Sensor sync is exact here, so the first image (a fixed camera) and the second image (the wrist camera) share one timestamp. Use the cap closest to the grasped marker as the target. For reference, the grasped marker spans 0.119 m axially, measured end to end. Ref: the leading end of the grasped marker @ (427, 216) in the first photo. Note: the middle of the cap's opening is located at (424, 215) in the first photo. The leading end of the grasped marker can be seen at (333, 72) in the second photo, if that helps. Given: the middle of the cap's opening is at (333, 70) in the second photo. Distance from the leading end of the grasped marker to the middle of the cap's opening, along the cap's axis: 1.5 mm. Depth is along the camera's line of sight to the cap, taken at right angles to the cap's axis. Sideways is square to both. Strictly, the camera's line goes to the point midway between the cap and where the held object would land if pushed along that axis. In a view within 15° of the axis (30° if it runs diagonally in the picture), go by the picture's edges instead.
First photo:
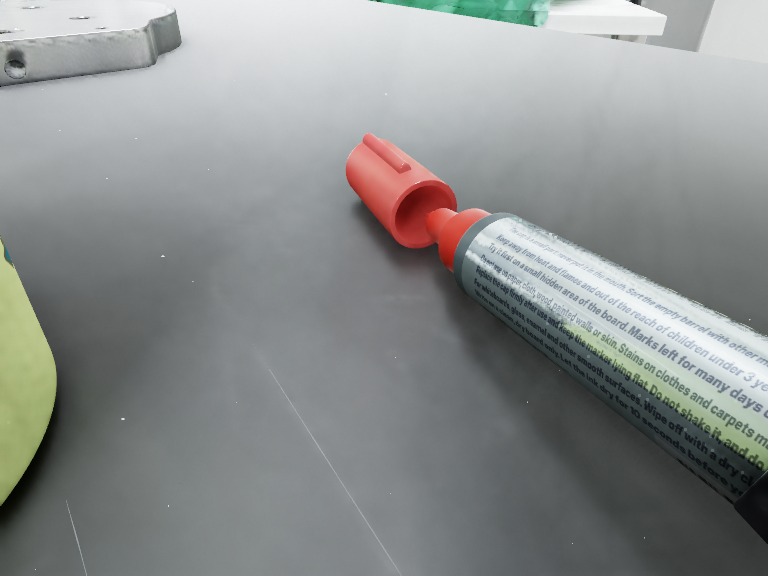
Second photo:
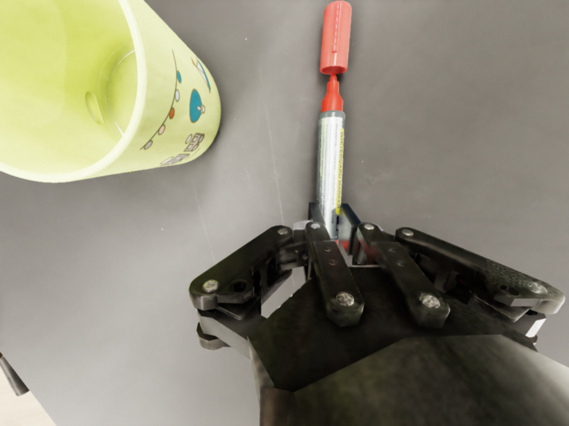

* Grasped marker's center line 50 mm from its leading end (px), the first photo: (573, 307)
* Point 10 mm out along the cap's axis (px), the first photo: (443, 234)
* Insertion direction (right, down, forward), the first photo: [-0.38, -0.52, 0.76]
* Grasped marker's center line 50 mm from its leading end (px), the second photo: (330, 149)
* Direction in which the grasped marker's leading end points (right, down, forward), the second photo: [0.01, -0.99, -0.14]
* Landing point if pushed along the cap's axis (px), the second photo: (333, 70)
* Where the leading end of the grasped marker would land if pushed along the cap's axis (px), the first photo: (425, 213)
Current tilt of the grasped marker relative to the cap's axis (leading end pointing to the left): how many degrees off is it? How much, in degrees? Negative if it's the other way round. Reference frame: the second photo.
2
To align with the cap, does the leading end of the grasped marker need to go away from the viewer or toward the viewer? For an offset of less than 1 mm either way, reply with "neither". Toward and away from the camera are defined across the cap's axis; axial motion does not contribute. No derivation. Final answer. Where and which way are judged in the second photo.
neither
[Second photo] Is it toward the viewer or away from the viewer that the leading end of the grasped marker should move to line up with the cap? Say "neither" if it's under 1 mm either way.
neither
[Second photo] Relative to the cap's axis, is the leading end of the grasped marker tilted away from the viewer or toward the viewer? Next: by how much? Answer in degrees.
Away, 8 deg
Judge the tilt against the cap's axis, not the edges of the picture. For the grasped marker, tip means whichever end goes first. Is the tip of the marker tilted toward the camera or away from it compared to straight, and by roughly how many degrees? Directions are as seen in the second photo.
Away from the camera, 8°
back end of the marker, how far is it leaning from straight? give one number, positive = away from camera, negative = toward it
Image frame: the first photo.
-5°
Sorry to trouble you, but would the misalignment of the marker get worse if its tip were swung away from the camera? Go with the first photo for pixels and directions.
Yes
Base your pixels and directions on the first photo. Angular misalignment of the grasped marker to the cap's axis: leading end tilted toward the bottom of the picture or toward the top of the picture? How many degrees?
Down, 6 deg
